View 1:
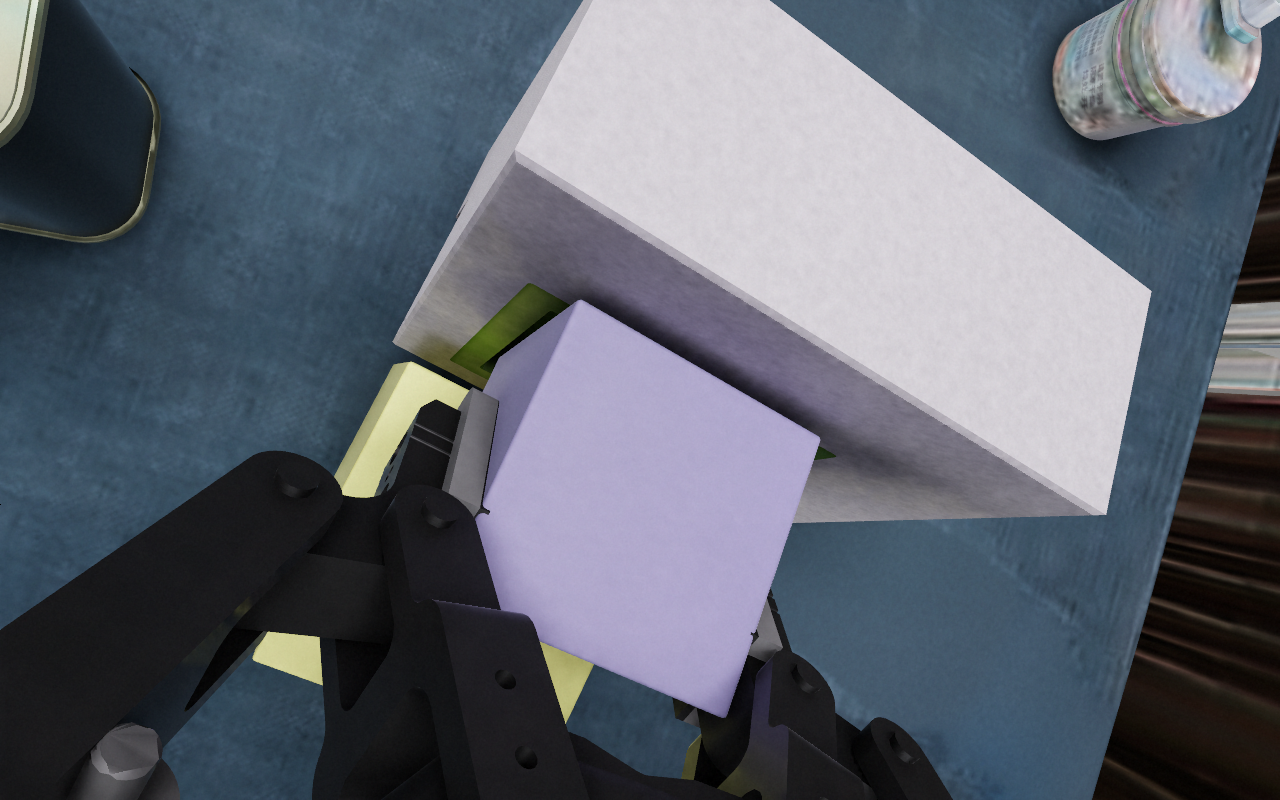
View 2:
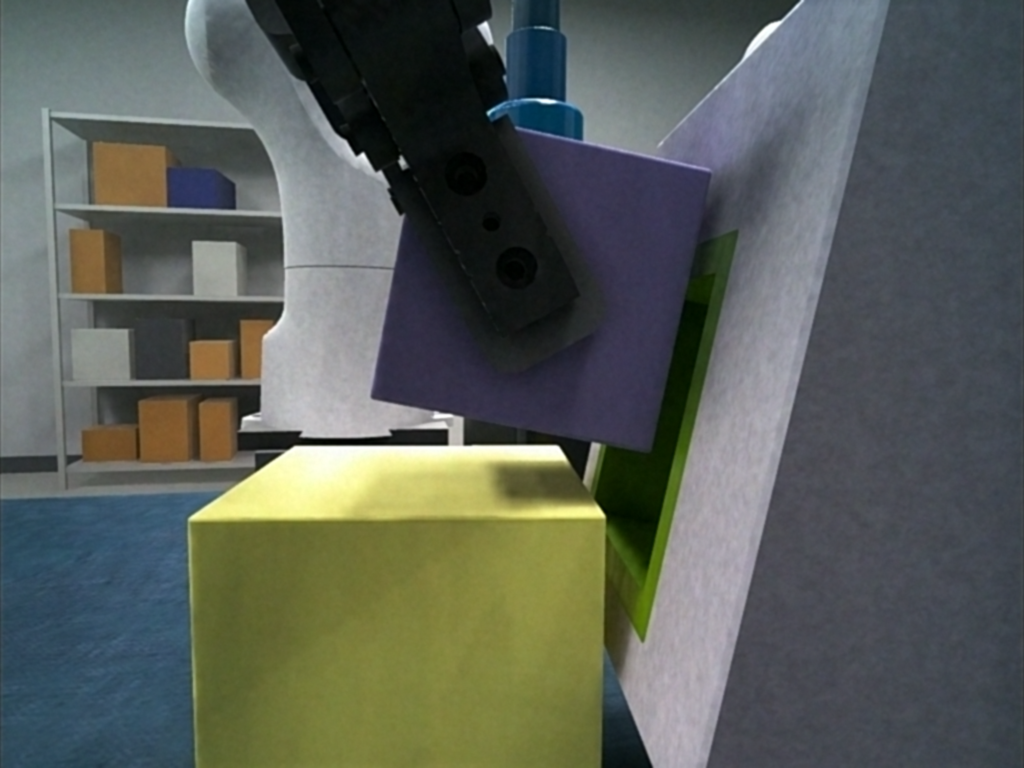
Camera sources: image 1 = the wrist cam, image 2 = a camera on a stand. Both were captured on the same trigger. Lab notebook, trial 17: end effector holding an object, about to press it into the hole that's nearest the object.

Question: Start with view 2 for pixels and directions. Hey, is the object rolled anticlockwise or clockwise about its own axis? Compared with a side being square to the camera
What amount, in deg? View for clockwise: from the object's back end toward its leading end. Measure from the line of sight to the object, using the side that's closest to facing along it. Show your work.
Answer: Across its leading end, its midline runs from (623, 432) to (674, 195)
Square to the camera, that would run from (621, 431) to (676, 194)
So it's rolled about 3° anticlockwise
Answer: 3° anticlockwise

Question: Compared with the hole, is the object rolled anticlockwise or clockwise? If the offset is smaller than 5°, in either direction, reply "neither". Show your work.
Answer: Across its leading end, its midline runs from (623, 432) to (674, 195)
Matched to the hole, that would run from (623, 432) to (674, 195)
So it's rolled about 0°
Answer: neither

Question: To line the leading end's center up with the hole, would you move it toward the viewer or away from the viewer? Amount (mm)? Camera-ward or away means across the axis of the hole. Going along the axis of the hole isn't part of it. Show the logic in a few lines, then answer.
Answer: View 2: leading end at (648, 315), hole at (641, 415)
View 1: leading end at (646, 393), hole at (621, 402)
Let g be the gap along the axis, d the offset away from view 2's camera, and s the offset downward in view 2
s ≈ -20.4 mm
In view 2 it looks 2.7 mm out along the axis: 0.97 g + 0.24 d + 0.02 s = 2.7
In view 1 it looks 3.6 mm across the axis (right is positive): -0.95 d - 0.3 s = 3.6
Solving: g = 2.5 mm, d = 2.7 mm
Answer: 2.7 mm toward

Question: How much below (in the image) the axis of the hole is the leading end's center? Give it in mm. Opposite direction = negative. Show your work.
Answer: Leading end at (648, 315), hole at (641, 415)
Gap along the axis ≈ 2.5 mm
Pushed straight in, it lands at (660, 318)
Its miss has a component of 98.6 px toward the top of the picture
Scale that way ≈ 4.84 px/mm
Offset = 98.6 / 4.84 = 20.4 mm
Answer: -20.4
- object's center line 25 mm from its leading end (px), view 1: (596, 511)
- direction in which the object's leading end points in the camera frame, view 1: [0.37, -0.88, 0.30]
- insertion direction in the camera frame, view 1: [0.36, -0.88, 0.31]
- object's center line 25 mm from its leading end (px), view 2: (530, 291)
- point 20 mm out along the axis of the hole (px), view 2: (547, 395)
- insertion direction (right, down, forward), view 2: [0.98, 0.20, 0.06]
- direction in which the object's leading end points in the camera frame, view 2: [0.98, 0.19, 0.06]
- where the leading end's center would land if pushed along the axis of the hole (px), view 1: (650, 381)

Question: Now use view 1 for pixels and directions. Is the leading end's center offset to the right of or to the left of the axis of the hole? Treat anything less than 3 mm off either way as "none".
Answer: right

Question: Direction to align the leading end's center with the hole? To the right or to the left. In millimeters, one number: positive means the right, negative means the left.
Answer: -3.9
